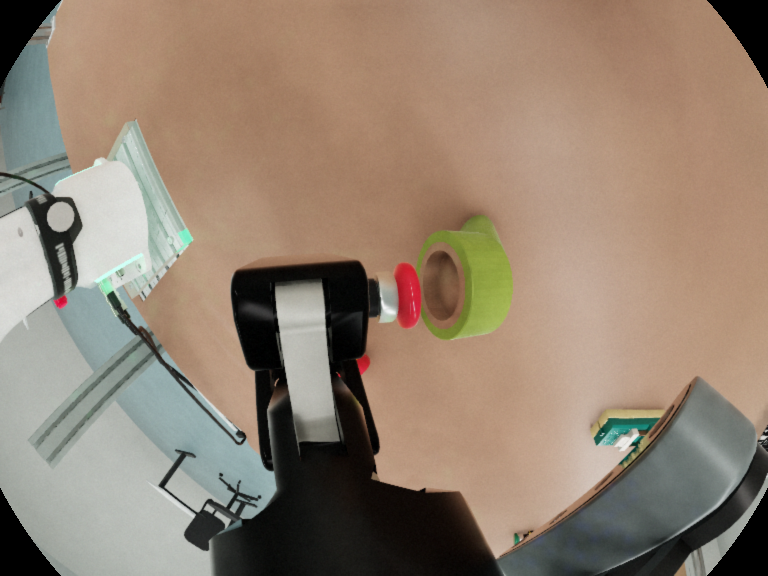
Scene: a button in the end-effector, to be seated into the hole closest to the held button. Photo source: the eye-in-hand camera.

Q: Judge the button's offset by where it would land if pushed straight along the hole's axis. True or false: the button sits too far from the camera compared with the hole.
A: True
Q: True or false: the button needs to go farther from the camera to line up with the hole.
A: False
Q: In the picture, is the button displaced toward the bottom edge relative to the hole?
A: Yes
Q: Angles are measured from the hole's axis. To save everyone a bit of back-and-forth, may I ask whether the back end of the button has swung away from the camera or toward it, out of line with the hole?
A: Away
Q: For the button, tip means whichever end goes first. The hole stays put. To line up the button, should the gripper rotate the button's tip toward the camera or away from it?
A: Rotate the tip 8° away from the camera.
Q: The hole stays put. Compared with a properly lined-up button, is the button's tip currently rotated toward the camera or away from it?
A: The tip is rotated 8° toward the camera.
